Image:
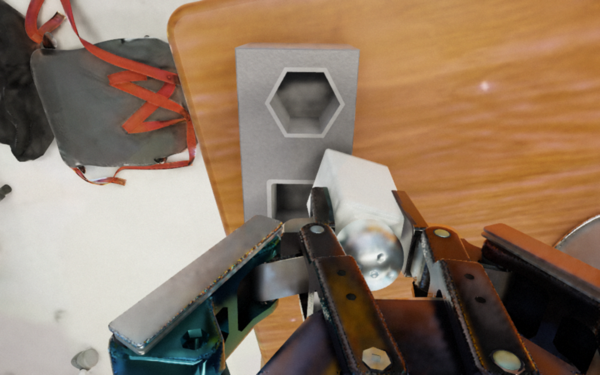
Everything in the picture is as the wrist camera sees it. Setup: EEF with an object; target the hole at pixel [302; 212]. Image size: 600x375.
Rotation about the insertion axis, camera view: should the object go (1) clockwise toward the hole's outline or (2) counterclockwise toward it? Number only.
2
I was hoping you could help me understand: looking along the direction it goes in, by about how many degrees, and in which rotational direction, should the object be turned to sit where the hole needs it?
16.3° counterclockwise
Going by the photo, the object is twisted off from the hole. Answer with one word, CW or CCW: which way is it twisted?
CW
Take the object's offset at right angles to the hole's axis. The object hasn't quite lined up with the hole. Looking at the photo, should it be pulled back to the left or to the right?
It should be pulled back to the left.
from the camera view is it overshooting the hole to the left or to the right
to the right
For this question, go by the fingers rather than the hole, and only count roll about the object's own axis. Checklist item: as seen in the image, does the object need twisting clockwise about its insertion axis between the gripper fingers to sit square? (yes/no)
No
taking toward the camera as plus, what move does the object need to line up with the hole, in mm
-14.8 mm
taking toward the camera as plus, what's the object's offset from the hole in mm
+14.8 mm
